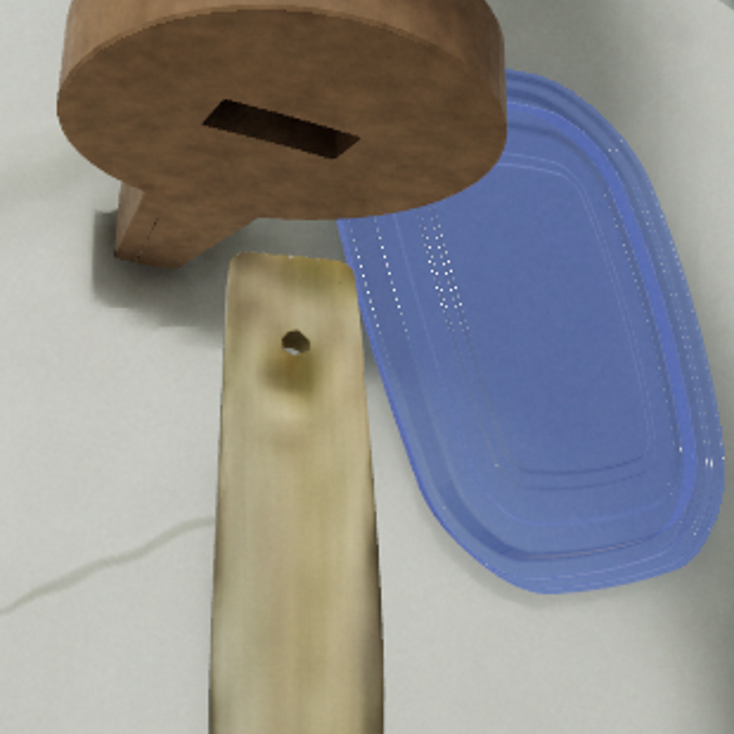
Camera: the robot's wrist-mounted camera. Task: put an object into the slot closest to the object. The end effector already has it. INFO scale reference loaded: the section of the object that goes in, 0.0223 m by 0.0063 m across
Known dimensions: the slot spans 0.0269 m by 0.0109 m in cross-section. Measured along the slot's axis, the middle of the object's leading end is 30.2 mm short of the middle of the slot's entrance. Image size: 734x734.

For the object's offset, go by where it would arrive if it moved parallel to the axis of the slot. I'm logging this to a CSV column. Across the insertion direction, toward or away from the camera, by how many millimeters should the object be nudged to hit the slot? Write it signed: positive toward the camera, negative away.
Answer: -1.7
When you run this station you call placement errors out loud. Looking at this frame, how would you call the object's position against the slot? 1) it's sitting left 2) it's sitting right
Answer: 2
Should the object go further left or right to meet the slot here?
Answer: left
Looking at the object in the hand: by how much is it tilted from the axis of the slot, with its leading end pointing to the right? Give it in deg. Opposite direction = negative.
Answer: -1
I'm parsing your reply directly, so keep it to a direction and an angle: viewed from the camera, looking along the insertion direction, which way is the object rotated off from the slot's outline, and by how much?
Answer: counterclockwise 17°
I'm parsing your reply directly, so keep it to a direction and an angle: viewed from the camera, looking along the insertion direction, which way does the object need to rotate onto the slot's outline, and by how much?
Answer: clockwise 17°
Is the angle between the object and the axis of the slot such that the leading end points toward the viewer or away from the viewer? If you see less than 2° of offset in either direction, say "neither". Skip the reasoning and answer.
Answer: Away
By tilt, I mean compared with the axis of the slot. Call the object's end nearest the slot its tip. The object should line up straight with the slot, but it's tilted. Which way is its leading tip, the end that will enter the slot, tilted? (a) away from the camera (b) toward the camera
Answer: a
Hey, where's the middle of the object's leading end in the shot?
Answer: x=291, y=263
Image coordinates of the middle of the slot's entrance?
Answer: x=281, y=129
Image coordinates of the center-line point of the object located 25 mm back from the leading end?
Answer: x=289, y=378
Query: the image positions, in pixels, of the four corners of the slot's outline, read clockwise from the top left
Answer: x=223, y=98, x=362, y=137, x=334, y=160, x=200, y=124
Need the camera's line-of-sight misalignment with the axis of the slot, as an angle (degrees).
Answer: 58
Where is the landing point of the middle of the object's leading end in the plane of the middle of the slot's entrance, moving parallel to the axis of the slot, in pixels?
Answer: x=297, y=126
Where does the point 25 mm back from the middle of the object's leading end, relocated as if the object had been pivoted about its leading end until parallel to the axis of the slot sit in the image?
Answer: x=285, y=389
